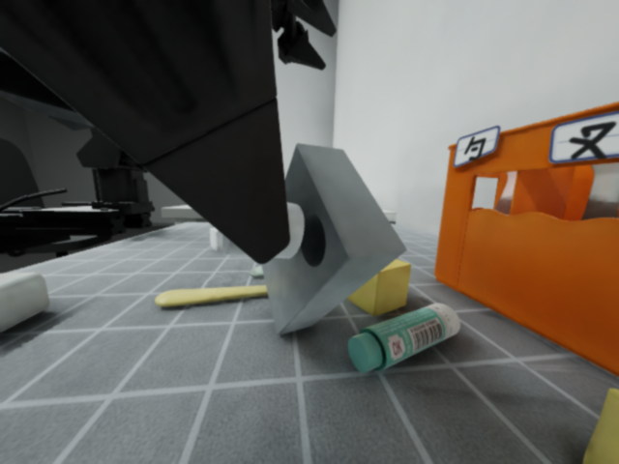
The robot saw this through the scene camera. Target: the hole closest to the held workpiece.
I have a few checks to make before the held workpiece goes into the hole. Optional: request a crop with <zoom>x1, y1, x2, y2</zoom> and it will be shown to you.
<zoom>260, 160, 400, 300</zoom>
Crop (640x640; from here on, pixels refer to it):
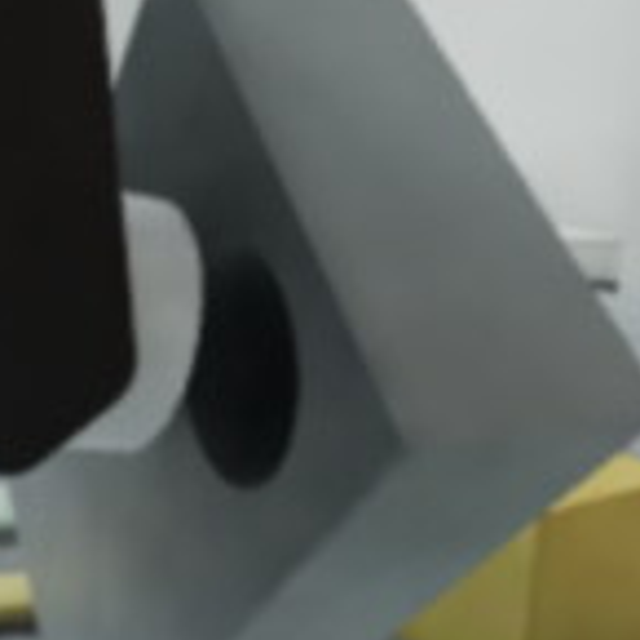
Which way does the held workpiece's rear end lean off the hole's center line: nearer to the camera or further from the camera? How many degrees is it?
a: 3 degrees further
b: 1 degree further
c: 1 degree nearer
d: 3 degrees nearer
d
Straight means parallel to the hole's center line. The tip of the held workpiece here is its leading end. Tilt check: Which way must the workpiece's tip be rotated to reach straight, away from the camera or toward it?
The tip must be rotated 3° toward the camera.
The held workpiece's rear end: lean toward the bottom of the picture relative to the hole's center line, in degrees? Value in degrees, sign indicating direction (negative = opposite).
-10
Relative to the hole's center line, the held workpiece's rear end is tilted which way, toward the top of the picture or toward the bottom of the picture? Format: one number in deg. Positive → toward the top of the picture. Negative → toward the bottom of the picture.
10
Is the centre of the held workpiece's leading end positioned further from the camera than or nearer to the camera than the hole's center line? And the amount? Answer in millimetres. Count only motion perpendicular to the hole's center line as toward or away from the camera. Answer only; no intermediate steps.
2.6 mm nearer
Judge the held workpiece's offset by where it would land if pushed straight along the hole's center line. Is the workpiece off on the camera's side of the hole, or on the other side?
the camera's side
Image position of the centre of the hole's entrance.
(233, 365)
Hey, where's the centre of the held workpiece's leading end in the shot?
(141, 325)
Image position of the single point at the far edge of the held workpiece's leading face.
(93, 330)
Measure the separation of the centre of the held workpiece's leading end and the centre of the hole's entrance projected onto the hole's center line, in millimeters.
9.0
